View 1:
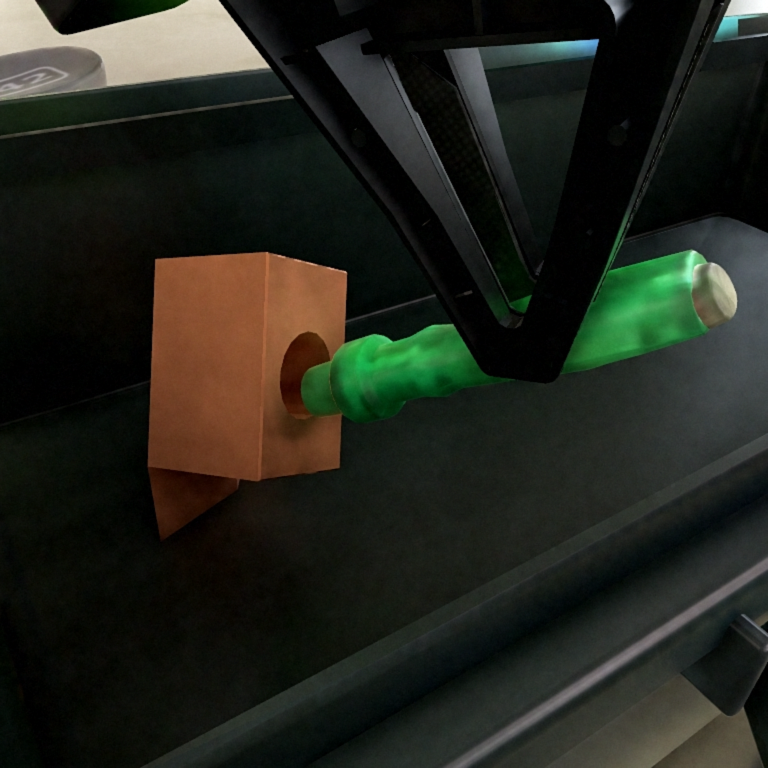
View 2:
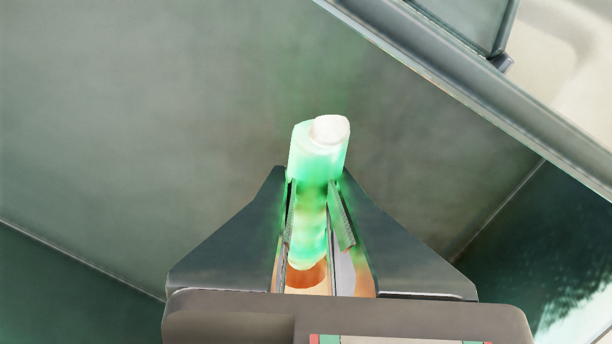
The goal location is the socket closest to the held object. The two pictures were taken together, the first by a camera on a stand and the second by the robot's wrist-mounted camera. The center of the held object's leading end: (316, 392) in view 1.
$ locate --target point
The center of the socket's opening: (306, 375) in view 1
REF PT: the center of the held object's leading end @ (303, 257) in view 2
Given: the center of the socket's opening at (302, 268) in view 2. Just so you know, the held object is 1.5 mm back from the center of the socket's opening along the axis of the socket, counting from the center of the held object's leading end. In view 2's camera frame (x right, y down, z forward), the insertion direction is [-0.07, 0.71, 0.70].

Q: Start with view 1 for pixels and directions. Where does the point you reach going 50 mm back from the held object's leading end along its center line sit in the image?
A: (500, 341)

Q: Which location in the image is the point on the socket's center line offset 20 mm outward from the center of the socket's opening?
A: (380, 378)

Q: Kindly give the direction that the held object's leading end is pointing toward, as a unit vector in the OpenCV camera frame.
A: [-0.76, 0.20, 0.62]

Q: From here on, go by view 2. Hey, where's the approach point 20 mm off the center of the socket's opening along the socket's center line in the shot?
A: (305, 235)

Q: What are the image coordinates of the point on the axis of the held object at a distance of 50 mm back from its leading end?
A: (311, 199)

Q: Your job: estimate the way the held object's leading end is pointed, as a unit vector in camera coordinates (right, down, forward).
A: [-0.06, 0.49, 0.87]

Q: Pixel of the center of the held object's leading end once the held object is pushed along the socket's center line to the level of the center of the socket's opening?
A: (302, 259)

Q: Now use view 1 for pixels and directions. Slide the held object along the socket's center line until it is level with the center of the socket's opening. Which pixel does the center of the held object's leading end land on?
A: (311, 392)

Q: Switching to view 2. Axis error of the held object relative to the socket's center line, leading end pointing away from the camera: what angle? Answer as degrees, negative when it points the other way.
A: 16

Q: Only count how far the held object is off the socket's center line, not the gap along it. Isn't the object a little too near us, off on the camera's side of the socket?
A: No
